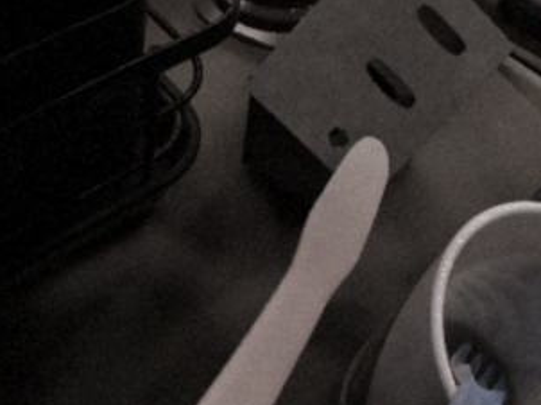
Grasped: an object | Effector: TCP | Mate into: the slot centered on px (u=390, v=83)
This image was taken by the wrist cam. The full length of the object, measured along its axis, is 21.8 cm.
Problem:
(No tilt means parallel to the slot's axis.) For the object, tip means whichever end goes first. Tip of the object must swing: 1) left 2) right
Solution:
1

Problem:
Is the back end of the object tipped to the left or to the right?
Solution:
left

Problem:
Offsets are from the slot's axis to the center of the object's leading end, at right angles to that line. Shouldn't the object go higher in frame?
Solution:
Yes

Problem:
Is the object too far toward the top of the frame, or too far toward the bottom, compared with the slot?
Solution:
Too far toward the bottom

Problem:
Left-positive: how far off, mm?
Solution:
4.0 mm

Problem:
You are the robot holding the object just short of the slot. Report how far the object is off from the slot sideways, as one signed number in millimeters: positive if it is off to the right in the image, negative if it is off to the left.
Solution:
-4.0 mm

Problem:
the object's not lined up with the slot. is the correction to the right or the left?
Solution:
to the right

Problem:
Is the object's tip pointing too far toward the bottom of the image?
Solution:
No

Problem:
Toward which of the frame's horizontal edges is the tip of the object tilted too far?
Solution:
Toward the top edge

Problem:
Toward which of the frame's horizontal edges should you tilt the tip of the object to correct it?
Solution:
Toward the bottom edge
